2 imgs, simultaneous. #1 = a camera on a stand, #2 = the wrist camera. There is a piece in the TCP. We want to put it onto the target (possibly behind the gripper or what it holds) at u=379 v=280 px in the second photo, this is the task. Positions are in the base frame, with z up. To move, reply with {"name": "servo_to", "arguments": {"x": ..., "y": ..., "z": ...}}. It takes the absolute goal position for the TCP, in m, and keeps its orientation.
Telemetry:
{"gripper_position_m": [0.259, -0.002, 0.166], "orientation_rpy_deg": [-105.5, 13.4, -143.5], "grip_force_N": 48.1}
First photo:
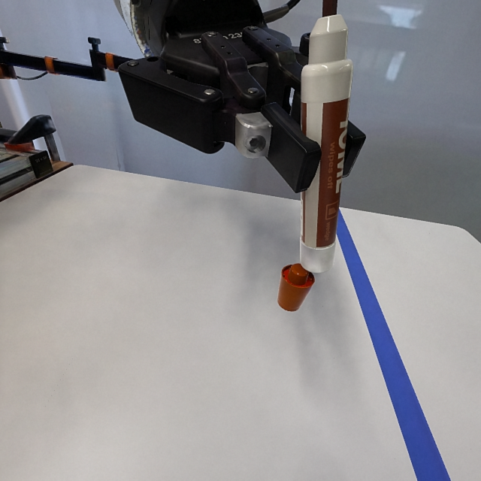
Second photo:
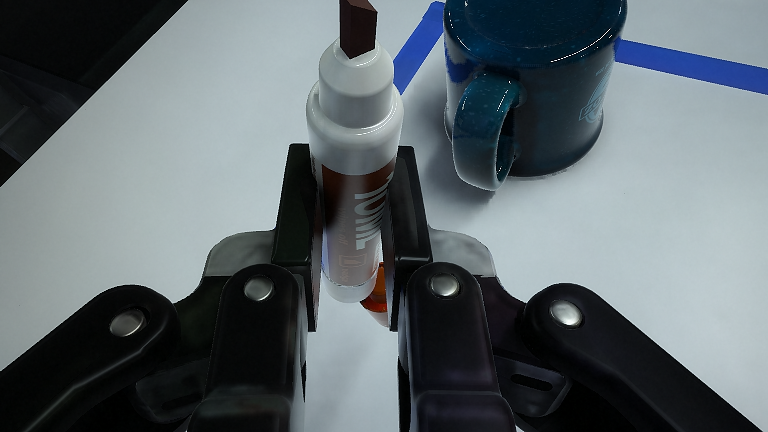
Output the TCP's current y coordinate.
-0.002
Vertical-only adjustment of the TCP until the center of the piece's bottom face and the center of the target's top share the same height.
{"name": "servo_to", "arguments": {"x": 0.259, "y": -0.002, "z": 0.163}}
